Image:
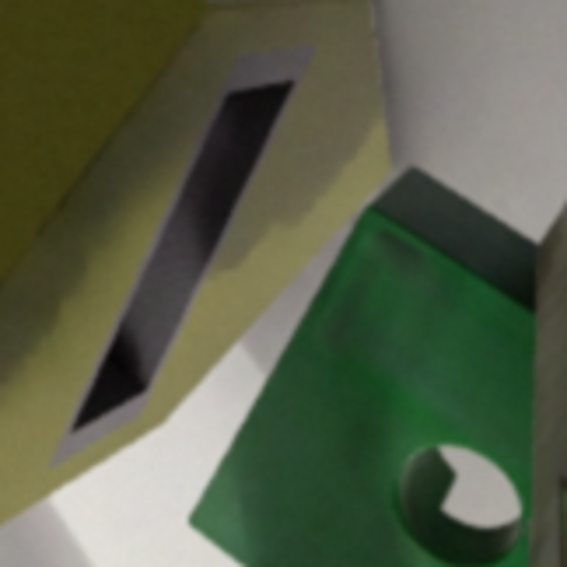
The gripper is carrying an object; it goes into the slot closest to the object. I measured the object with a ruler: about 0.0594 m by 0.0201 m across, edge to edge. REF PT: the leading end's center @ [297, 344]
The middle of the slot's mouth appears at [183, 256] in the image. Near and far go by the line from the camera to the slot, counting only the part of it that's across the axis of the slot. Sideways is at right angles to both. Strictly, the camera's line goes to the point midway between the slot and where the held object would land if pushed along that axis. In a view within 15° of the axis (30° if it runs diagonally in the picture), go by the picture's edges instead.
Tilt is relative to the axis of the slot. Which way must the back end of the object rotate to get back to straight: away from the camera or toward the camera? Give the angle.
Toward the camera, 7°
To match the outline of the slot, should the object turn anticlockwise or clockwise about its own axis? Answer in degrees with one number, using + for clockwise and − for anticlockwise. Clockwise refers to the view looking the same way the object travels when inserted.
3
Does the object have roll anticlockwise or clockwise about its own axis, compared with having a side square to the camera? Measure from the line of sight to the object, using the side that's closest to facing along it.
anticlockwise
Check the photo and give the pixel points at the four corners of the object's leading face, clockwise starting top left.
[367, 202], [410, 162], [241, 458], [185, 523]
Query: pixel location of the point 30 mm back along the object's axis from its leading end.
[475, 469]
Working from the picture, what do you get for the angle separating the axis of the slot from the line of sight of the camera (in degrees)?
70 deg
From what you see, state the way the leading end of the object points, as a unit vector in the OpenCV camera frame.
[-0.81, -0.51, 0.28]
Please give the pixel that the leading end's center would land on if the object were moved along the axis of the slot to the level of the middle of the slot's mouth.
[181, 258]
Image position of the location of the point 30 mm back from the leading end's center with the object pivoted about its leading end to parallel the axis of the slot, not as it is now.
[473, 473]
